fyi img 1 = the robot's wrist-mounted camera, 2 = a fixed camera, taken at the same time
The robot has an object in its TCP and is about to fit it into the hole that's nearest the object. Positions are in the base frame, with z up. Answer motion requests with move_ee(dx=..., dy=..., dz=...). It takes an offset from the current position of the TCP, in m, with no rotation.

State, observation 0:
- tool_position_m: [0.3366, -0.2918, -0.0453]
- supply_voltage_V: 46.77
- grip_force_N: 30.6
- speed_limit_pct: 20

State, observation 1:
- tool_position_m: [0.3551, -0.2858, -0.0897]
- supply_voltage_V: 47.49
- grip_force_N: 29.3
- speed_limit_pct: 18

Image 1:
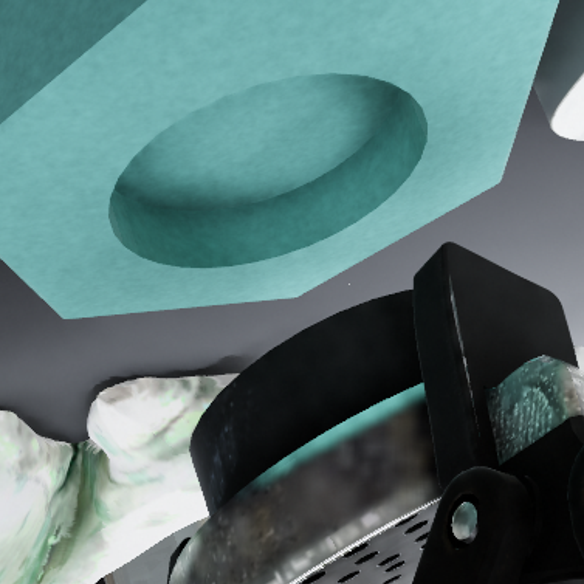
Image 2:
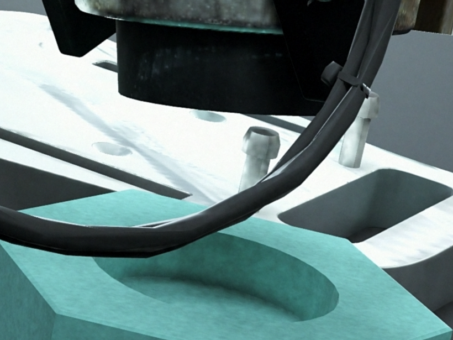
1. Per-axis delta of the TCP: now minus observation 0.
[0.0185, 0.0060, -0.0444]
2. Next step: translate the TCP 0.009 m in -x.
move_ee(dx=-0.0090, dy=0.0000, dz=0.0000)
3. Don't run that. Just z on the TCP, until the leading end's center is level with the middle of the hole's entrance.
move_ee(dx=0.0000, dy=0.0000, dz=-0.0464)
